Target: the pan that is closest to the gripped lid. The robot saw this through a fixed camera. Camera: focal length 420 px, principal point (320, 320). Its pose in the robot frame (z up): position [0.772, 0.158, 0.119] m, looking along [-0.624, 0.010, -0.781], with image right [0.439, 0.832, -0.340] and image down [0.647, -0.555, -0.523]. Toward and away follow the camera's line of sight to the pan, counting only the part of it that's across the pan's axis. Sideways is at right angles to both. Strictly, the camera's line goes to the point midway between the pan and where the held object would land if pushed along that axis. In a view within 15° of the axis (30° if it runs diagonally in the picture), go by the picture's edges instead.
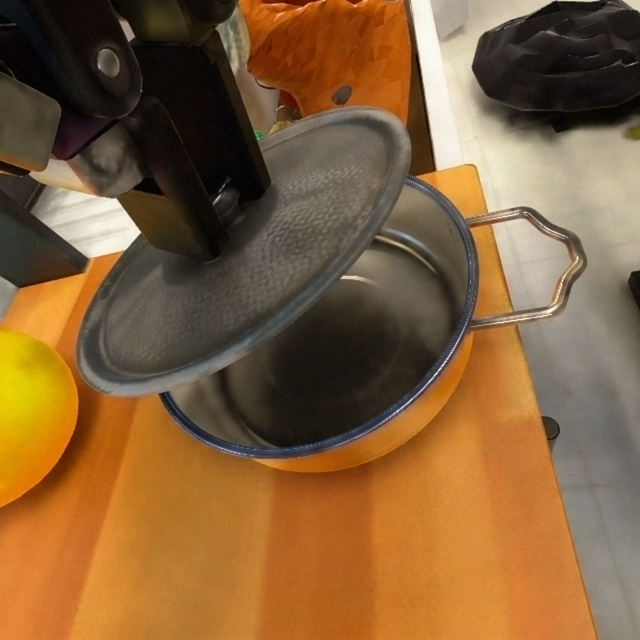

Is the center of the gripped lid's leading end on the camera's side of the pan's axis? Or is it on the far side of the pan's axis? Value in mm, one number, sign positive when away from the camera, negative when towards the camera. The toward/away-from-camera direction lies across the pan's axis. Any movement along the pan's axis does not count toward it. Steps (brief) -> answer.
Bottom at (231, 233), pan at (295, 283)
Gap along the axis ≈ 20.5 mm
Pushed straight on, it lands at (266, 279)
Its miss has a component of 19.4 px away from the camera
Scale that way ≈ 2.39 px/mm
Offset = 19.4 / 2.39 = 8.1 mm
=> 8.1
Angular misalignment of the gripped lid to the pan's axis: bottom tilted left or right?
Right
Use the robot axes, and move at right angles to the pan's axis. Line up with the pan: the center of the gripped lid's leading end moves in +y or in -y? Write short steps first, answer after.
Move right ≈ 6.5 mm, along [-0.02, 1.00, 0.00]
Move away from the camera ≈ -8.1 mm, along [-1.00, -0.02, 0.00]
y: 6.5 × 1.0 + -8.1 × -0.02 = 6.7 mm
=> +y
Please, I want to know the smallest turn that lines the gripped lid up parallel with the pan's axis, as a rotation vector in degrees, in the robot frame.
[-4, 13, 0]
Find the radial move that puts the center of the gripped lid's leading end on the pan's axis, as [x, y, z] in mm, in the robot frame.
[8.0, 6.7, 0.0]
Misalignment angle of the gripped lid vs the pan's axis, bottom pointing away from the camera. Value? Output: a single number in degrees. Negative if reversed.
-13
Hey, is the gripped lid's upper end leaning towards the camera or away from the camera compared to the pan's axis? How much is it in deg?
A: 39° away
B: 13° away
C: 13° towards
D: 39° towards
B
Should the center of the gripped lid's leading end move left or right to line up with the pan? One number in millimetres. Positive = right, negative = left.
6.5
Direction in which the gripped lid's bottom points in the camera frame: [0.49, 0.61, 0.62]
